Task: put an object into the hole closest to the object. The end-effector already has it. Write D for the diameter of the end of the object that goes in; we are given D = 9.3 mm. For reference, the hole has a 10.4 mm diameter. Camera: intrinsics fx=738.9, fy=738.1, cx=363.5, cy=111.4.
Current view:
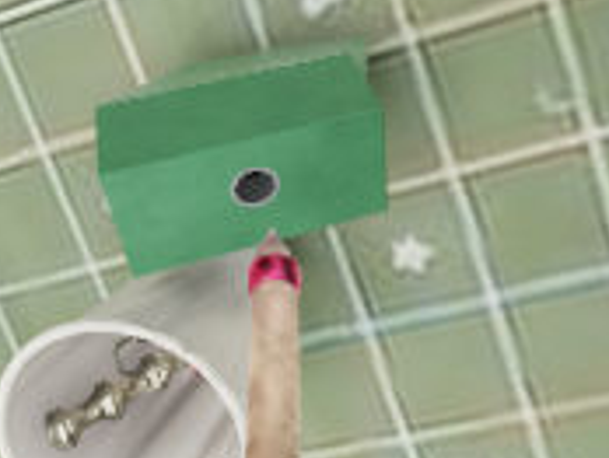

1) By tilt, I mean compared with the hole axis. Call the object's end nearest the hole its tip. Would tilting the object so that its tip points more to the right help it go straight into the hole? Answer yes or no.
no
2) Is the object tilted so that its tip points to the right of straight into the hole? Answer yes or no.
yes
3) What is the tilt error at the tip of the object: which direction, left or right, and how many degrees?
Right, 14°
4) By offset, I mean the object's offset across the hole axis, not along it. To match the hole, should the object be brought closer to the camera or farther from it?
Closer
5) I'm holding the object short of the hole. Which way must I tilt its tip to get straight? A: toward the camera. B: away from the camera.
B
